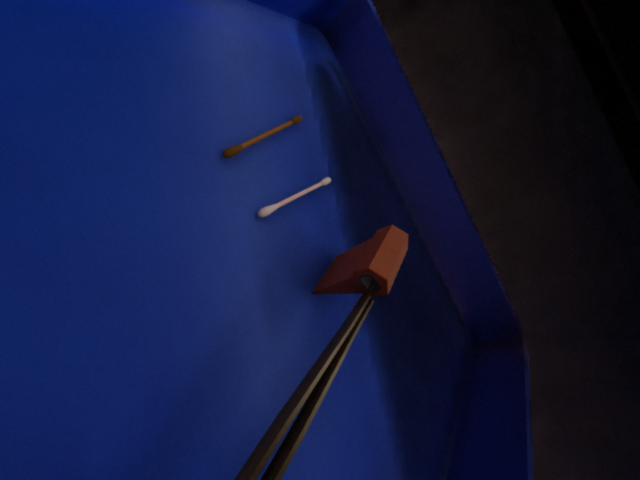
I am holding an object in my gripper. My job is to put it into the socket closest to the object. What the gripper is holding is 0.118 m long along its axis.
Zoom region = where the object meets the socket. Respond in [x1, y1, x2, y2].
[320, 260, 430, 370]
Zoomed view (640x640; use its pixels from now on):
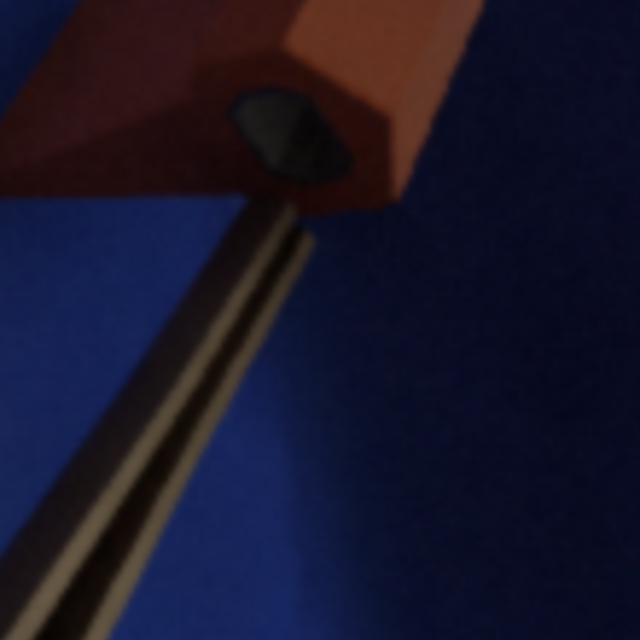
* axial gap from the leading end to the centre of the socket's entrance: 0.0035 m

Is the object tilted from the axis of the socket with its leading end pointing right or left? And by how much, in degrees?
right, 4 degrees

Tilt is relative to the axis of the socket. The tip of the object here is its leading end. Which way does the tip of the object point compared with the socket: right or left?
Right
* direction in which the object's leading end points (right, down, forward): [0.54, -0.55, 0.64]
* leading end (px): [278, 223]
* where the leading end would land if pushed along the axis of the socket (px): [294, 191]
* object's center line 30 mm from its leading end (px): [86, 543]
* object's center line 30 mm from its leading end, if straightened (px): [113, 559]
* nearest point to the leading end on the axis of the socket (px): [273, 168]

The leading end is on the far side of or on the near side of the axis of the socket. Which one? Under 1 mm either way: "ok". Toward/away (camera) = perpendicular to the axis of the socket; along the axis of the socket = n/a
far side
